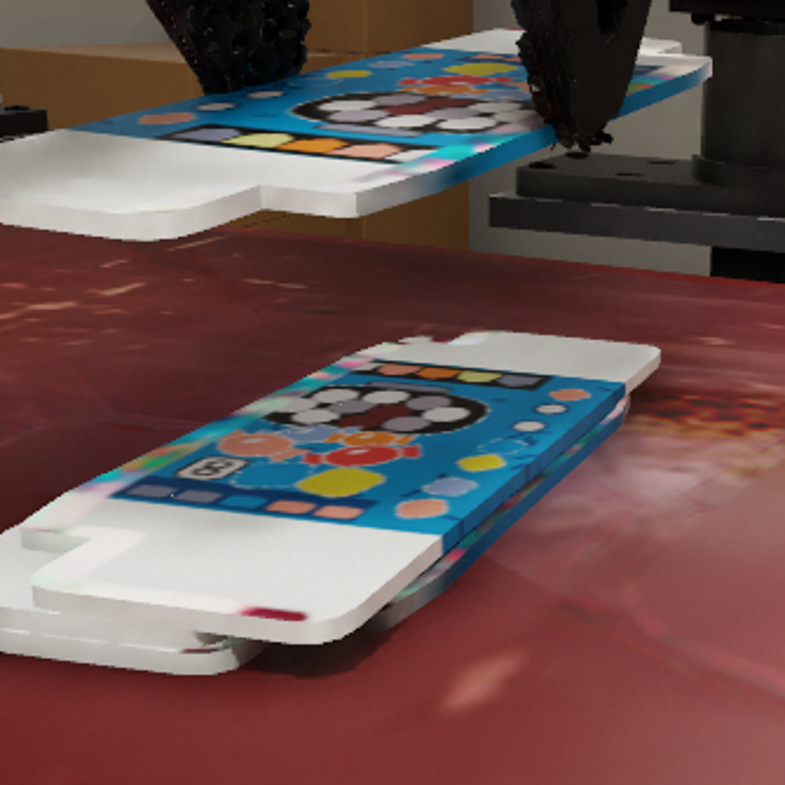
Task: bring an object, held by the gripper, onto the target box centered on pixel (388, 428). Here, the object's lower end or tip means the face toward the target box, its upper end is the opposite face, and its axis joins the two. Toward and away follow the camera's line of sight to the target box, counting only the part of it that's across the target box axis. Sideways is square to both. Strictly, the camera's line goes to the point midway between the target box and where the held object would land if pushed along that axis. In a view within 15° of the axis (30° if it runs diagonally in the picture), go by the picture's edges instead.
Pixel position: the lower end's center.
(424, 114)

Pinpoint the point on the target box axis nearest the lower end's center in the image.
(380, 105)

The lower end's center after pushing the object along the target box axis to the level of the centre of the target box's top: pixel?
(429, 449)

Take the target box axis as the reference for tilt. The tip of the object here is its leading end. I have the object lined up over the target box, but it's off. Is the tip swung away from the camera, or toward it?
Away from the camera.

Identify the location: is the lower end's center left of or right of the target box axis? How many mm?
right, 7 mm

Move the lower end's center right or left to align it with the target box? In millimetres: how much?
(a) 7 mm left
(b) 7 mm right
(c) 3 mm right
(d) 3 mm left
a

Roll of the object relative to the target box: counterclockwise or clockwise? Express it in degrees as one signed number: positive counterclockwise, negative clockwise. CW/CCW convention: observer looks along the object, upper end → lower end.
-9

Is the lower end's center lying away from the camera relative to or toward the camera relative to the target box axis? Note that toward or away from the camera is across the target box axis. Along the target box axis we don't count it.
toward

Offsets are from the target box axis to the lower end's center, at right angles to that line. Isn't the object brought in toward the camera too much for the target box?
Yes

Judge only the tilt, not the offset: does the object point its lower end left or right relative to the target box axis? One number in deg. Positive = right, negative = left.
4

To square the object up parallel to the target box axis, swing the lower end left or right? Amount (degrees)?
left, 4°

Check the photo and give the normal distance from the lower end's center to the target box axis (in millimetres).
14 mm
